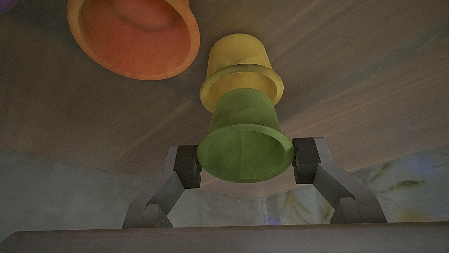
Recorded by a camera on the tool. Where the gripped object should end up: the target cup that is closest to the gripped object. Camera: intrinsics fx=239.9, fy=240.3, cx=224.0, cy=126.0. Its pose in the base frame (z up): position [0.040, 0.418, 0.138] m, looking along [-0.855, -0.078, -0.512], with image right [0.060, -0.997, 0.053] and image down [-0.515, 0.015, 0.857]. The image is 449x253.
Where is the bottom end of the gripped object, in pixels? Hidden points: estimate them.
x=244, y=110
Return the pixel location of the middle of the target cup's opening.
x=241, y=97
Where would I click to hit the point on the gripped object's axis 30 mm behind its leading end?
x=244, y=147
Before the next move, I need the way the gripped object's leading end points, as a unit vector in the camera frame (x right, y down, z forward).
[0.04, -0.71, 0.70]
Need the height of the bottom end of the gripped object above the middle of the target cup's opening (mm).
13.3 mm
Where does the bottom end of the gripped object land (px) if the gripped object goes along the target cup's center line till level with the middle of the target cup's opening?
x=242, y=93
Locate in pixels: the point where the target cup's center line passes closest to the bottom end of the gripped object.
x=243, y=113
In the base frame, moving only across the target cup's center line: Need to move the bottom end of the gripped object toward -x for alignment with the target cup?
yes
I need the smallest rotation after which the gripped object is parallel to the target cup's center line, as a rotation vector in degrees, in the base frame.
[6, -13, 0]
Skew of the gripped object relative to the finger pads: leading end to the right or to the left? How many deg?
right, 1°
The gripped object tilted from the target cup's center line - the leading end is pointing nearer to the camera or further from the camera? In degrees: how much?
further, 14°
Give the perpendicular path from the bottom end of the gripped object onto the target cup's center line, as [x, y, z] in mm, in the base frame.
[-3.6, -0.1, 0.0]
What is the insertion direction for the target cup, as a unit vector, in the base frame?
[0.00, 0.00, -1.00]
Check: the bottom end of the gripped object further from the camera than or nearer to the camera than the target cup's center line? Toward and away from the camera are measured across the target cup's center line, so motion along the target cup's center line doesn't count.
nearer
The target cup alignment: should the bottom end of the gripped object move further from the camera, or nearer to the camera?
further
